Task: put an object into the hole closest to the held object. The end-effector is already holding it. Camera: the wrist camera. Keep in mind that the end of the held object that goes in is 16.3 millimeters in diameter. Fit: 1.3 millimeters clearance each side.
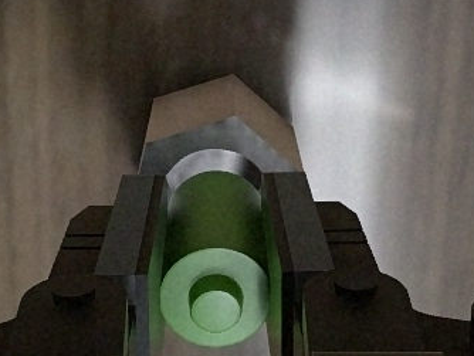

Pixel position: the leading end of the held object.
[216, 213]
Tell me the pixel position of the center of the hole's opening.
[215, 201]
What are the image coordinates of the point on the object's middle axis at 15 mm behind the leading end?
[215, 262]
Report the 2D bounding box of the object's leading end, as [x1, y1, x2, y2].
[167, 169, 264, 256]
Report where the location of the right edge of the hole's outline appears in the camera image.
[270, 201]
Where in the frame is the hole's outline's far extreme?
[215, 253]
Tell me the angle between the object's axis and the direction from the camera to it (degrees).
29
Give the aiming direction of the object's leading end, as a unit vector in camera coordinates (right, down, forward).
[-0.03, -0.29, 0.96]
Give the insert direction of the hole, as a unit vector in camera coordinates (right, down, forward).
[-0.03, -0.20, 0.98]
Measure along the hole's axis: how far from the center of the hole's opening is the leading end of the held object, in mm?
3.9 mm
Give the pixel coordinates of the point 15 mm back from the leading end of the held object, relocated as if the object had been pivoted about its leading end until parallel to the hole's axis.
[215, 254]
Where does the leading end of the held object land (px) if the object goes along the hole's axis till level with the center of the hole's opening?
[216, 204]
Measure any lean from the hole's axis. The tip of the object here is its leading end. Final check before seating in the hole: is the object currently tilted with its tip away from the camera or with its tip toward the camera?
It is tilted with its tip 5° toward the camera.
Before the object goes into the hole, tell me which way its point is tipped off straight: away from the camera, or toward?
Toward
